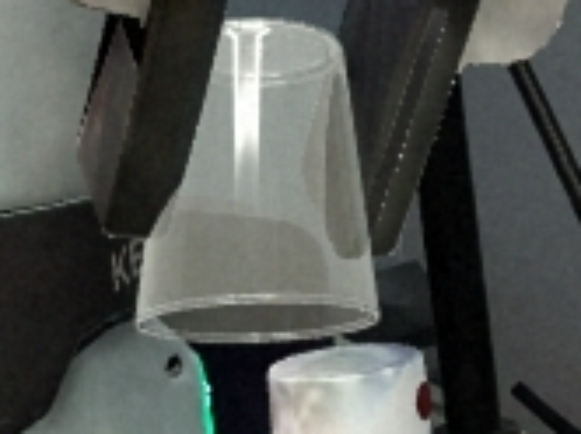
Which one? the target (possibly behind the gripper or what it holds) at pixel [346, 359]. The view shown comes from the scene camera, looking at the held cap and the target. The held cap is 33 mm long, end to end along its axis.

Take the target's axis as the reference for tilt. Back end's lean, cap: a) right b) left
a

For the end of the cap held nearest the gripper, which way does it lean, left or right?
right

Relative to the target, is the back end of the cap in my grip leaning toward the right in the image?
Yes

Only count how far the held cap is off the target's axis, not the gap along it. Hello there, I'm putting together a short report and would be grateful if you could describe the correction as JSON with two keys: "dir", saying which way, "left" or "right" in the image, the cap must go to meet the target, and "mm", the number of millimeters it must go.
{"dir": "right", "mm": 9.3}

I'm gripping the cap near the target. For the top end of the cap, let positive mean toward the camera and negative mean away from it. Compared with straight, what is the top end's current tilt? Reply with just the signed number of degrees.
-19
